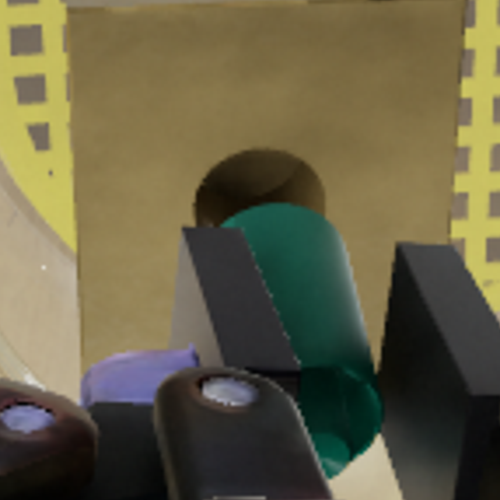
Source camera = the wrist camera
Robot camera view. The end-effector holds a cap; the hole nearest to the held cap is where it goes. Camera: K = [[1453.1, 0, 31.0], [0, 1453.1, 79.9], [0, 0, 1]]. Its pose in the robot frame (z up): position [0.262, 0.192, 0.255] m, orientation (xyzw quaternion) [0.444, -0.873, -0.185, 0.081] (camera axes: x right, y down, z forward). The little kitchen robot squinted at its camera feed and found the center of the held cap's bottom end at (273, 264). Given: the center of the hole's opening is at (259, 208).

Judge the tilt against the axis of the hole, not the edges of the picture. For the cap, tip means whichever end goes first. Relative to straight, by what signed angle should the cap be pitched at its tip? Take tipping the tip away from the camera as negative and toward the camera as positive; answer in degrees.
-4°

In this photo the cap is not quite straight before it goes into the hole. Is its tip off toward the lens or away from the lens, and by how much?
Toward the lens, 4°

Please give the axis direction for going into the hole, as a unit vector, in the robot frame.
[0.00, 0.00, -1.00]

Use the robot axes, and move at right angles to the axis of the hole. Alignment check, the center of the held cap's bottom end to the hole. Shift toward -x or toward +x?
-x

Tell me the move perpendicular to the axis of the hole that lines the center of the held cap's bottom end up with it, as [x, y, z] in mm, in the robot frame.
[-6.8, 2.5, 0.0]

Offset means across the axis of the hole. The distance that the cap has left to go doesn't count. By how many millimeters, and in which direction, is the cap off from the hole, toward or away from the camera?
7 mm toward the camera

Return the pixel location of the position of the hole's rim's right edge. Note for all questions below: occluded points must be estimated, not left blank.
(325, 192)

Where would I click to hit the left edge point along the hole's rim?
(195, 223)

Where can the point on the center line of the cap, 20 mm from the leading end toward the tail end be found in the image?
(296, 362)

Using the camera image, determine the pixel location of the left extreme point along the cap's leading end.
(202, 280)

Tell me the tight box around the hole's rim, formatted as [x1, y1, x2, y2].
[193, 148, 325, 265]

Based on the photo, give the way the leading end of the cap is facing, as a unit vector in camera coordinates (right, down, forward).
[0.02, -0.46, 0.89]

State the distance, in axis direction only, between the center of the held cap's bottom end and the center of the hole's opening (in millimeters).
28 mm

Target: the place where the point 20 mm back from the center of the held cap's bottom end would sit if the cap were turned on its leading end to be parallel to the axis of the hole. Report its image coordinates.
(296, 352)

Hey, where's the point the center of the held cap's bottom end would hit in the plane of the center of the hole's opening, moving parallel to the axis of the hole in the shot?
(248, 165)

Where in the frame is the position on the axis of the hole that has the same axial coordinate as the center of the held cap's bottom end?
(286, 311)
